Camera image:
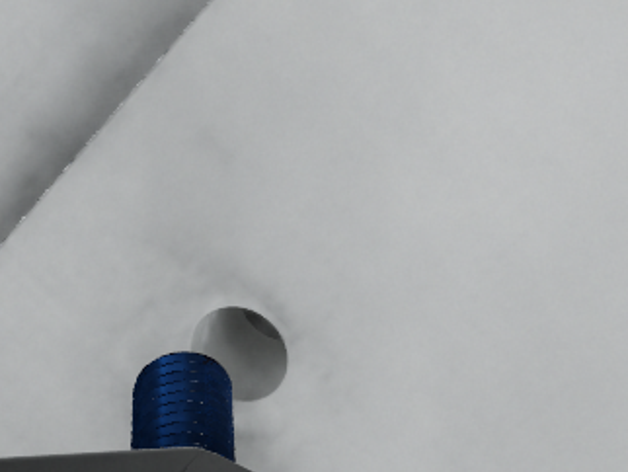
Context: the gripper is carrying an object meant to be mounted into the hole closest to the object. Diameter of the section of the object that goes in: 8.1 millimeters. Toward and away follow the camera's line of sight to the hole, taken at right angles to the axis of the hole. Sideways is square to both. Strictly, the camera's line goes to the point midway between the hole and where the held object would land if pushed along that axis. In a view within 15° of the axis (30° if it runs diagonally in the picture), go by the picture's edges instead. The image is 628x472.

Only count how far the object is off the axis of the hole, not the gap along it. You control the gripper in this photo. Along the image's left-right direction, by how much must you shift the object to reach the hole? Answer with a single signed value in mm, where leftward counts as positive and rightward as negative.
-1.9 mm
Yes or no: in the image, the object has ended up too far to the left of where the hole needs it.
Yes
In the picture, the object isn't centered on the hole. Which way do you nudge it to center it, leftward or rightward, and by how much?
Rightward, 1.9 mm
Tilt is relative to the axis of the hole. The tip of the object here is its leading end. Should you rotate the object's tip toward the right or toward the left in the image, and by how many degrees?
Toward the right, 23.1°
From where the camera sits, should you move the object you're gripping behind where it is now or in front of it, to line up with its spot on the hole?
Behind
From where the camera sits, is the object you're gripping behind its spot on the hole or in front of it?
In front
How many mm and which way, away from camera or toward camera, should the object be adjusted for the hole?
0.6 mm away from the camera.
